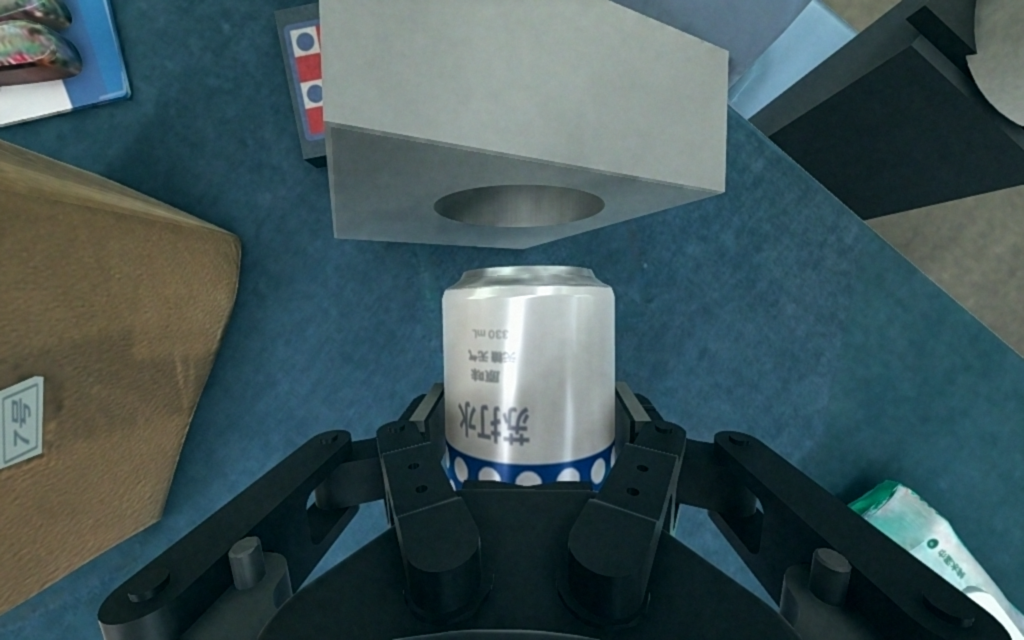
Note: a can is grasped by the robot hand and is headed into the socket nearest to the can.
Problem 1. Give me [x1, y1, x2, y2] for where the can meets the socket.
[230, 90, 780, 640]
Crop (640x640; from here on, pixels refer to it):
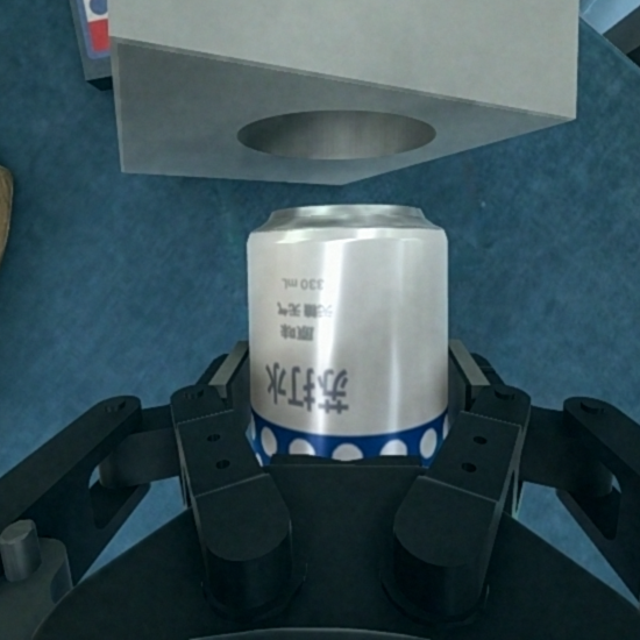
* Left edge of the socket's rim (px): x=239, y=141
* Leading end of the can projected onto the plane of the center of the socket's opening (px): x=345, y=134
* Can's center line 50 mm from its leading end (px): x=347, y=360
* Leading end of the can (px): x=345, y=211
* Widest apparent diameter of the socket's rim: 200 px
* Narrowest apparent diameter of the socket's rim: 49 px
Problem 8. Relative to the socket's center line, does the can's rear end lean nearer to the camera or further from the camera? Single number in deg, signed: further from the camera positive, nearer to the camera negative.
-1
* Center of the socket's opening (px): x=336, y=140
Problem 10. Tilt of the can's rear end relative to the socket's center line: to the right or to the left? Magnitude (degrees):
0 degrees
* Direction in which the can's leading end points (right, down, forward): [-0.01, -1.00, -0.05]
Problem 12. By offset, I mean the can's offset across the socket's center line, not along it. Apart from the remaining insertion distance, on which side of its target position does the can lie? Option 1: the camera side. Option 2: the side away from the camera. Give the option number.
1
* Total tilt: 1 degree
